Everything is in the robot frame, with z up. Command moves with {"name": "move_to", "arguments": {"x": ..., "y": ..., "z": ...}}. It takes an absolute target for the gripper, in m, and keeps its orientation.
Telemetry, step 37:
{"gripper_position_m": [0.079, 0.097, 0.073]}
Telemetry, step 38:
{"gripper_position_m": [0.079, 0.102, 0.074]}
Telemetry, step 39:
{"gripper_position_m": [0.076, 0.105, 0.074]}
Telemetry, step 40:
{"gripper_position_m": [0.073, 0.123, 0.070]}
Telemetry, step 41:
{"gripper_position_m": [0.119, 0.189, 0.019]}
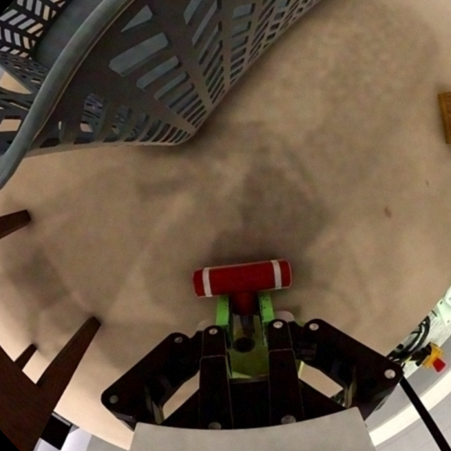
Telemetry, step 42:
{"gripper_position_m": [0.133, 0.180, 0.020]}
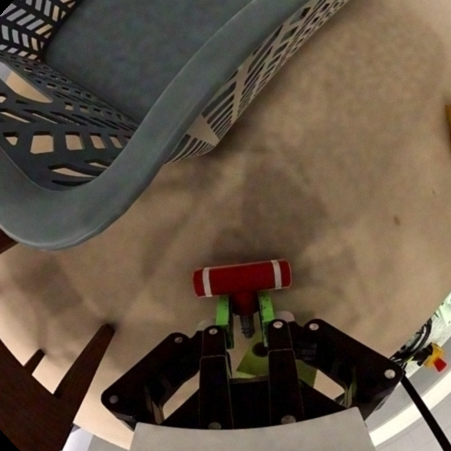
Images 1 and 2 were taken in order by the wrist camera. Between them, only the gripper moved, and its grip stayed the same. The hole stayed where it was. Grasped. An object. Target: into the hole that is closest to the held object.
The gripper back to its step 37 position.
{"name": "move_to", "arguments": {"x": 0.079, "y": 0.097, "z": 0.073}}
